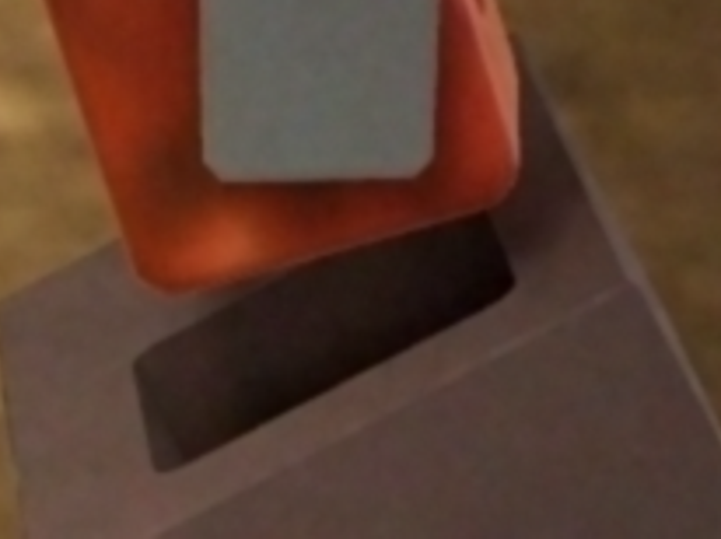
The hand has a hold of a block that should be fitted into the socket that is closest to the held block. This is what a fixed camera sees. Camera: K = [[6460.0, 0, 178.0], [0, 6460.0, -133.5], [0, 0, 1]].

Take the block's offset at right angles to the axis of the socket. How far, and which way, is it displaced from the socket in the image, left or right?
7 mm right
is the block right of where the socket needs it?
yes
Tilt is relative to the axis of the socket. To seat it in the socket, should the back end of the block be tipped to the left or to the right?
left
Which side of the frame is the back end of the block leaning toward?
Right
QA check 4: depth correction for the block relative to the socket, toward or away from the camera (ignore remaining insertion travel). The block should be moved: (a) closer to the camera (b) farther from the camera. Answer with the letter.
a
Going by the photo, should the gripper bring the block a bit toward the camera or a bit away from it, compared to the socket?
A bit toward the camera, 2 mm.
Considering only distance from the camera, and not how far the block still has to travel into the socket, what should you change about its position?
Move it closer to the camera
